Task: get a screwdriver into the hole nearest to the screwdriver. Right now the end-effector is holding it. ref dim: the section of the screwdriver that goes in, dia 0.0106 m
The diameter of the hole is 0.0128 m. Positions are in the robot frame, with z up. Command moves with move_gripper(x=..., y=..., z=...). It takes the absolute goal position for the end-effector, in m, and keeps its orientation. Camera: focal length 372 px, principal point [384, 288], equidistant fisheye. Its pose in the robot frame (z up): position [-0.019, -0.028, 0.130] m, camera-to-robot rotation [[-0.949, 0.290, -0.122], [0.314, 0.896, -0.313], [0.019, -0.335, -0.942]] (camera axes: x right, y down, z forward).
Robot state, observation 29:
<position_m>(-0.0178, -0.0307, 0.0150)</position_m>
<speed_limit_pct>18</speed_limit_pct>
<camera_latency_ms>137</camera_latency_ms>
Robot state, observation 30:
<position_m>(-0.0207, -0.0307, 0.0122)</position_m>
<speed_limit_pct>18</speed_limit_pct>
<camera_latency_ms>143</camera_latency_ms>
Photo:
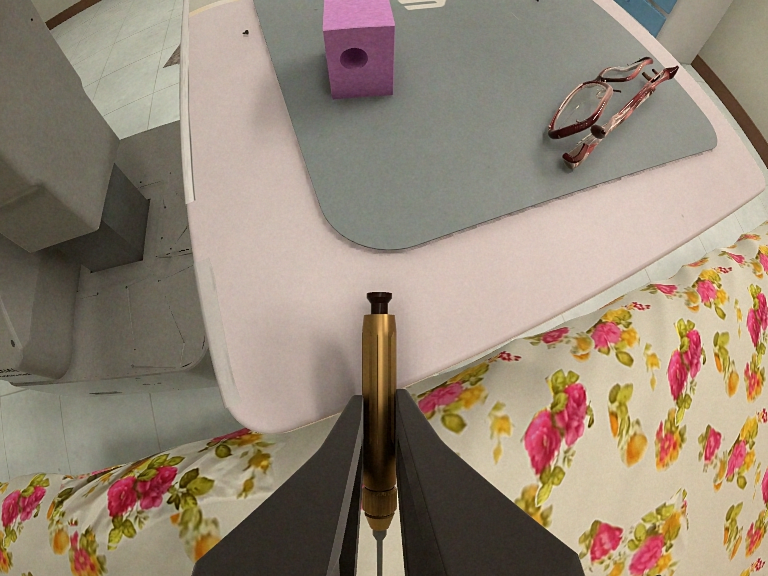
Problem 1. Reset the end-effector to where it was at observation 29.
move_gripper(x=-0.0178, y=-0.0307, z=0.0150)
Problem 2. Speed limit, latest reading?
18%
